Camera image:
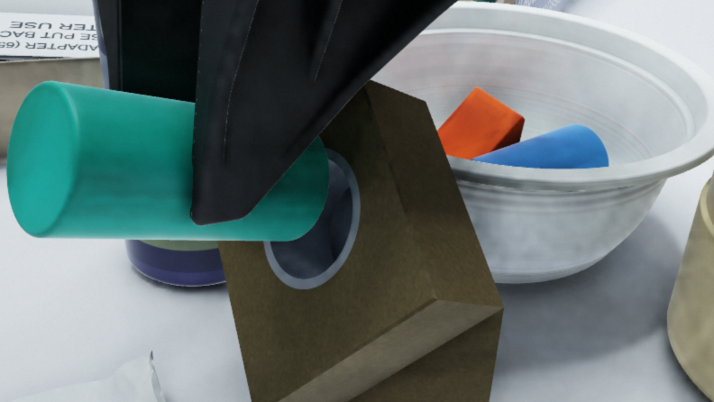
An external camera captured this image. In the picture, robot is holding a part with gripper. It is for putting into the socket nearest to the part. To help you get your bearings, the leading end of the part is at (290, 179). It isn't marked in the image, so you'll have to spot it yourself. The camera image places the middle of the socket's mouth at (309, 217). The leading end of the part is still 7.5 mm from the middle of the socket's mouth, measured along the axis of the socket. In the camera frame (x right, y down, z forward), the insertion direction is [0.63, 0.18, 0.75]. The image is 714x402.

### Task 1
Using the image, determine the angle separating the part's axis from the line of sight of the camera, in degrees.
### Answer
51°
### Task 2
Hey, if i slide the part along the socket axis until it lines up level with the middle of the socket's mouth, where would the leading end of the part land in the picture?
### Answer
(313, 185)
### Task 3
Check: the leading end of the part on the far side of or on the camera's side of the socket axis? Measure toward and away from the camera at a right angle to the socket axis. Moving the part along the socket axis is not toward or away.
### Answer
Far side
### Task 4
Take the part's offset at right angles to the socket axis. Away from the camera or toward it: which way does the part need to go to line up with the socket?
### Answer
toward
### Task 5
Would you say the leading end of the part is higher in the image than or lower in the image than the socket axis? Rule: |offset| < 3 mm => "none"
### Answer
Higher
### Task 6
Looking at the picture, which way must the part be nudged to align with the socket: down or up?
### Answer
Down
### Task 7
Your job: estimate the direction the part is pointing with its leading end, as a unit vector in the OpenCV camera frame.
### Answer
[0.65, 0.06, 0.76]
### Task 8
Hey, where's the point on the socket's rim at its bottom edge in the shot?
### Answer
(295, 278)
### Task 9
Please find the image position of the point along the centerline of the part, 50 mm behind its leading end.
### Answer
(89, 163)
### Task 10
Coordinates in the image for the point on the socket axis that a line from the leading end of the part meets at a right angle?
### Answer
(285, 212)
